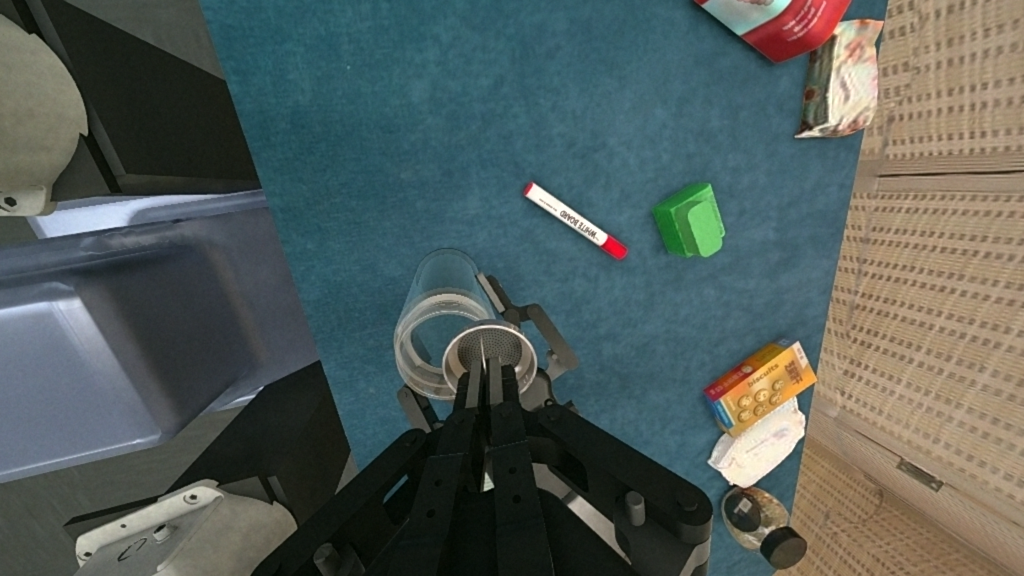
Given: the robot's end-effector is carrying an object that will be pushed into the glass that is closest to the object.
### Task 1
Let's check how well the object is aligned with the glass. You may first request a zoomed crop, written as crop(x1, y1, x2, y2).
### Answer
crop(320, 150, 620, 450)
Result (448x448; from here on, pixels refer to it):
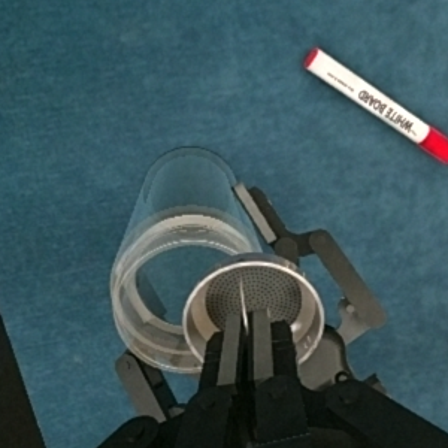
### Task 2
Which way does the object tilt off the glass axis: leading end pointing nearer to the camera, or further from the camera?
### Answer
Nearer
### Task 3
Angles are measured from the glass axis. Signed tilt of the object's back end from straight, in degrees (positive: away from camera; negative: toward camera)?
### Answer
+6°
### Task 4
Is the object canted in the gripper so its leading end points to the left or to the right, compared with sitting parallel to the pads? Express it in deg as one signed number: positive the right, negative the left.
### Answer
-1
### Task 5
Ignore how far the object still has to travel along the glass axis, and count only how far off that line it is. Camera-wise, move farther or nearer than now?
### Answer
Farther
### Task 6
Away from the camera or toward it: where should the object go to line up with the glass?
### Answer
Away from it
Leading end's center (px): (253, 301)
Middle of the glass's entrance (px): (192, 308)
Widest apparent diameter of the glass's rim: 139 px
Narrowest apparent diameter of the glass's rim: 120 px
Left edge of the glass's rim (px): (121, 320)
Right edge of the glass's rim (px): (259, 297)
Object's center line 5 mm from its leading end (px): (254, 308)
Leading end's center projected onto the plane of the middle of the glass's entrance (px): (250, 286)
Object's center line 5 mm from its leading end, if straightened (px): (255, 307)
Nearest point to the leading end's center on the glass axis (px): (192, 325)
